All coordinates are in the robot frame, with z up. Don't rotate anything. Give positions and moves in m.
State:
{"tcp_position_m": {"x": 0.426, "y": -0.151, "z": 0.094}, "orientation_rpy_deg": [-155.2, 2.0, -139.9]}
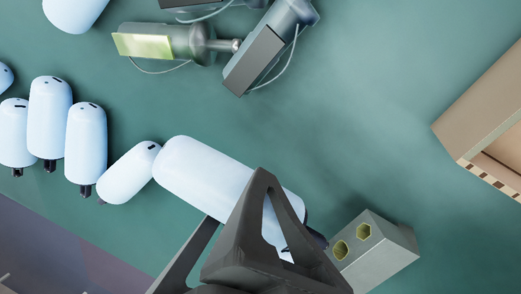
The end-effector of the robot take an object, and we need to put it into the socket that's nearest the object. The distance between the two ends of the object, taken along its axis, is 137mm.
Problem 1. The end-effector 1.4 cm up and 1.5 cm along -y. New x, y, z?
{"x": 0.426, "y": -0.166, "z": 0.108}

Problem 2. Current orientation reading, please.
[-155.2, 2.0, -139.9]
